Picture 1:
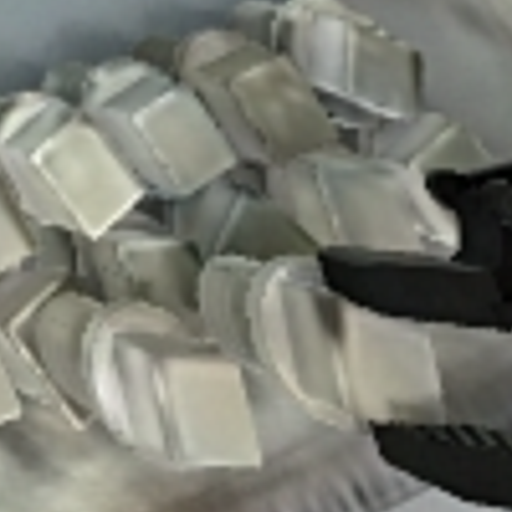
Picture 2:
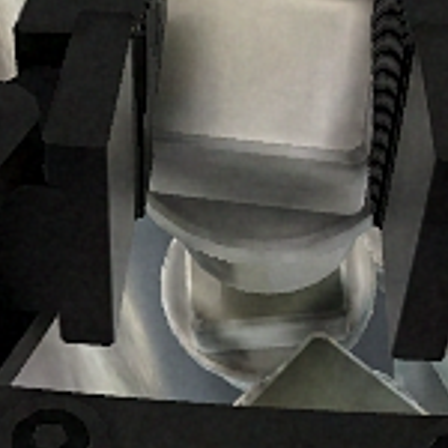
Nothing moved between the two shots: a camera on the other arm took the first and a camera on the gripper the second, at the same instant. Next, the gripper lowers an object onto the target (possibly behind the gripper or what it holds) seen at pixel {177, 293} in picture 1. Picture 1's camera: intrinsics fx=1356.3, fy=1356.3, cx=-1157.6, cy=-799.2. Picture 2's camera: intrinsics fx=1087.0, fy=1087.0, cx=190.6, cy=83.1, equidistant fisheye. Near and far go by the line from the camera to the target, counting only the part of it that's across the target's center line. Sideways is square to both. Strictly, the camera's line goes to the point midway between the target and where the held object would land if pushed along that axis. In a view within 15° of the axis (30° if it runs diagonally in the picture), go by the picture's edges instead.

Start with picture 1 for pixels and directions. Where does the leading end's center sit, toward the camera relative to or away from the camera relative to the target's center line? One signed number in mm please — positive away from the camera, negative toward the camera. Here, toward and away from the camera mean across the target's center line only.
1.7
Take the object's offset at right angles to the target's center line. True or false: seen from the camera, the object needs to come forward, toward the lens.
True
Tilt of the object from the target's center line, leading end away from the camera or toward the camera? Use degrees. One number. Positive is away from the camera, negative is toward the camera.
1
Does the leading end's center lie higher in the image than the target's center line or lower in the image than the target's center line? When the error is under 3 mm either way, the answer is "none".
none
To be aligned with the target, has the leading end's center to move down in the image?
yes
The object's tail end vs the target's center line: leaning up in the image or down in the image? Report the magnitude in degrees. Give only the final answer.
up, 1°
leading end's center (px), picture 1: (242,310)
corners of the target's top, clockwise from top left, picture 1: (120,245), (200,239), (235,342), (153,349)
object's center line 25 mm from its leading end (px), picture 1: (369,357)
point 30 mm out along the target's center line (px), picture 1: (322,352)
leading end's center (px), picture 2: (269,212)
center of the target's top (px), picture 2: (264,246)
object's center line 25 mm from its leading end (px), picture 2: (265,74)
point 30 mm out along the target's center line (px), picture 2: (250,103)
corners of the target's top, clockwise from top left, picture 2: (183,184), (335,171), (351,311), (189,325)
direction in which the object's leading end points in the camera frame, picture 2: [0.07, 0.57, 0.82]
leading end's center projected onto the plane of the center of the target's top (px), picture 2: (273,263)
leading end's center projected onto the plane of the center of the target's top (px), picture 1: (185,287)
